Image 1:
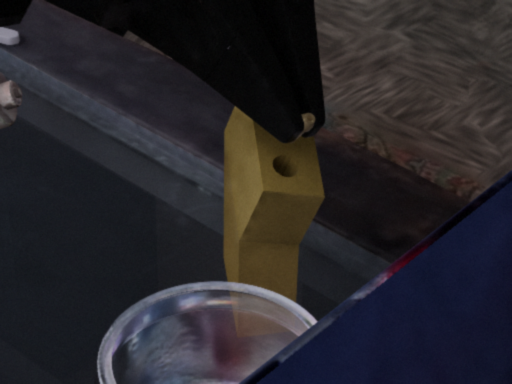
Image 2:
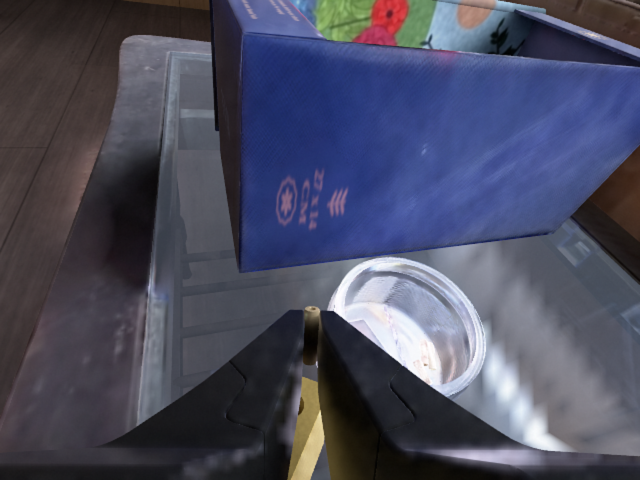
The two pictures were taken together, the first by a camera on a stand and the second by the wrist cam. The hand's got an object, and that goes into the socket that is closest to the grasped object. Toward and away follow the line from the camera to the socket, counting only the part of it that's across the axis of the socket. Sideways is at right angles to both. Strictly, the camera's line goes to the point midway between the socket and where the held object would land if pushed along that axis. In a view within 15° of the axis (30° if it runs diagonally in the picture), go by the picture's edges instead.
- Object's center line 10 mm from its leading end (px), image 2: (311, 328)
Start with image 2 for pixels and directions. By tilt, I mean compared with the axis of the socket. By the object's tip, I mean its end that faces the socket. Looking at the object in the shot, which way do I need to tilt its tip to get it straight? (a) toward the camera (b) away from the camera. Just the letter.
b
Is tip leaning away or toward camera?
toward
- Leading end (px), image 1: (288, 138)
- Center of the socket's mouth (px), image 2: (288, 404)
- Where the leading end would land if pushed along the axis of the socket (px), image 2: (306, 404)
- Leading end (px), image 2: (309, 361)
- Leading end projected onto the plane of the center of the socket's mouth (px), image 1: (273, 170)
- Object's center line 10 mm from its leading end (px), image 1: (302, 125)
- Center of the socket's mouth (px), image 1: (285, 166)
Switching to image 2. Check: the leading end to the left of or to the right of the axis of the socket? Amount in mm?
Right, 5.1 mm
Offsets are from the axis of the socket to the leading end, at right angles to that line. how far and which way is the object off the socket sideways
5.1 mm right
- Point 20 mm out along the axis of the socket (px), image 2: (291, 354)
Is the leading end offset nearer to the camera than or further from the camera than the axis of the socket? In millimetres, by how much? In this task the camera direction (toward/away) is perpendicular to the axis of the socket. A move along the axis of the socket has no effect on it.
Further, 0.4 mm
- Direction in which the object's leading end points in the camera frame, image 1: [-0.40, 0.37, 0.84]
